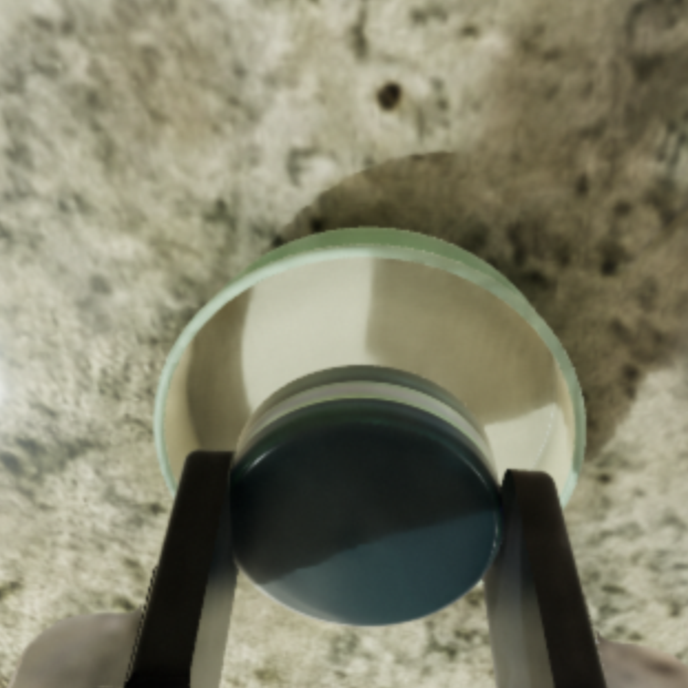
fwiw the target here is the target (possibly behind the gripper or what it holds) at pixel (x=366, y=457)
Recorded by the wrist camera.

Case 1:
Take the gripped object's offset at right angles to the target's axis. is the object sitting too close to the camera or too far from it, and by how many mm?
too close to the camera, 3.5 mm
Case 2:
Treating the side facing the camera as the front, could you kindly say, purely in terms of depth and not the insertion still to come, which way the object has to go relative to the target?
Toward the back
